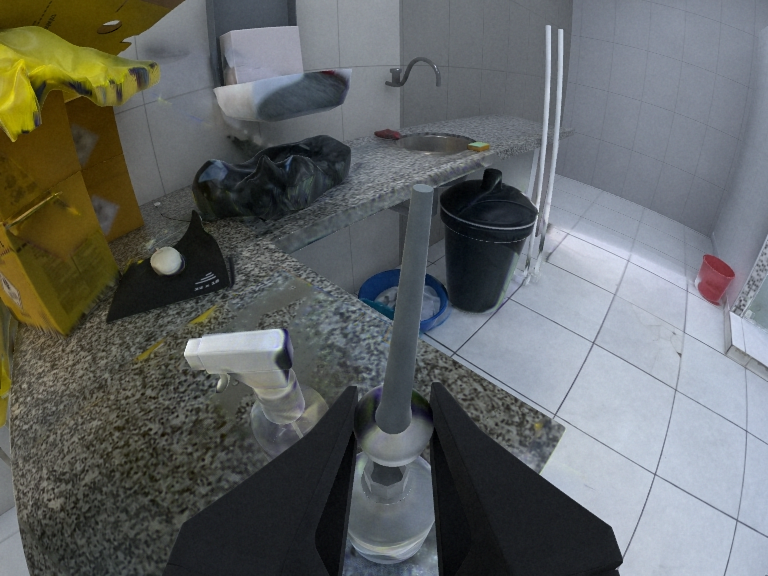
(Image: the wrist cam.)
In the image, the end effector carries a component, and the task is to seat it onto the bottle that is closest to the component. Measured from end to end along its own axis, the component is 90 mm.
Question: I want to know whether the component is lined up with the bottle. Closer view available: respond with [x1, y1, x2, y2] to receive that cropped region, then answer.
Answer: [280, 280, 570, 570]
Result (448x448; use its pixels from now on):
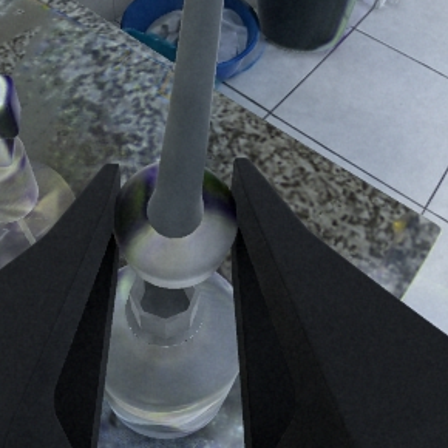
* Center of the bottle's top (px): (164, 291)
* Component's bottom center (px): (174, 235)
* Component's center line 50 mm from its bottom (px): (176, 167)
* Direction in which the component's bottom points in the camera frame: [0.02, 0.58, 0.82]
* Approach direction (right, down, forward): [0.01, 0.79, 0.61]
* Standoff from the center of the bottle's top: 34.7 mm
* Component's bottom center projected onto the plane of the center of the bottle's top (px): (173, 291)

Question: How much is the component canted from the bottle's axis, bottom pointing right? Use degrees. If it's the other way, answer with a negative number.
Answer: 0

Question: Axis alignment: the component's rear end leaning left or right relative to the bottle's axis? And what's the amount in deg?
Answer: 0°

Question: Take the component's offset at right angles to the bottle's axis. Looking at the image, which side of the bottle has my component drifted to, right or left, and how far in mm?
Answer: Right, 2.5 mm

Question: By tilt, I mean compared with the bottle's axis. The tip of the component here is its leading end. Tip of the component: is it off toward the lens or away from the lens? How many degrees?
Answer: Away from the lens, 17°

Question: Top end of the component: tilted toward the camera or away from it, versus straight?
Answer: Toward
